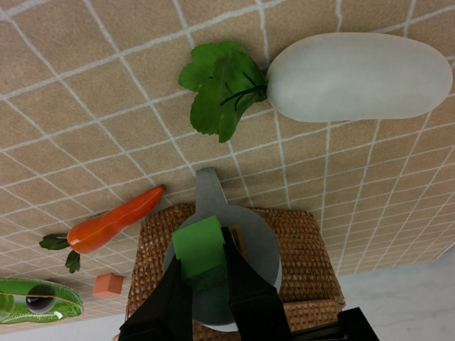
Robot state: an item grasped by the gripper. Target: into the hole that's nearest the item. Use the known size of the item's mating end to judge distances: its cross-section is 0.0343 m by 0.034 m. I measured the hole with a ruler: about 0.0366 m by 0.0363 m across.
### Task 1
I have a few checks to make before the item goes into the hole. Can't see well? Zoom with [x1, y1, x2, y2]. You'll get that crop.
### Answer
[150, 190, 290, 330]
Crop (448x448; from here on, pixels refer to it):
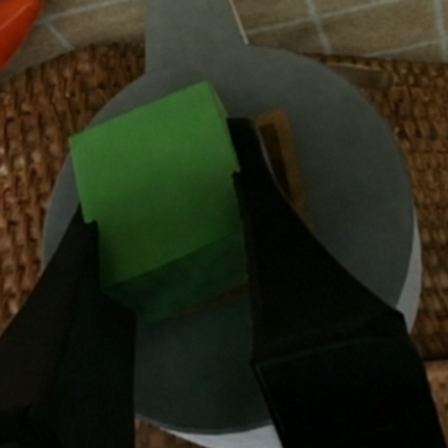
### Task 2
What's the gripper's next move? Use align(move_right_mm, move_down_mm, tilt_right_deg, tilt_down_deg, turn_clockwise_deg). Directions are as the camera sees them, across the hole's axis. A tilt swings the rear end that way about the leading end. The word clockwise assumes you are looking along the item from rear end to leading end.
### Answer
align(4.7, -4.1, -1, -2, 8)
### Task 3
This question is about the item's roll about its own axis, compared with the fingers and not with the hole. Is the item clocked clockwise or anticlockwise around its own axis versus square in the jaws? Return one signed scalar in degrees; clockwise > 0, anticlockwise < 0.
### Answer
-8
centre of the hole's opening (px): (219, 208)
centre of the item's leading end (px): (199, 225)
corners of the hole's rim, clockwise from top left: (143, 159), (274, 122), (307, 264), (158, 305)
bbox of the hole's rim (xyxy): [143, 122, 307, 305]
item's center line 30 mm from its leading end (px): (163, 182)
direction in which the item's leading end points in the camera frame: [0.21, 0.60, 0.78]
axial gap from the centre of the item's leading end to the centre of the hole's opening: 1.0 mm
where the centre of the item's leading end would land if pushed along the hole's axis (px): (200, 226)
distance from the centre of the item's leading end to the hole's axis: 6.2 mm
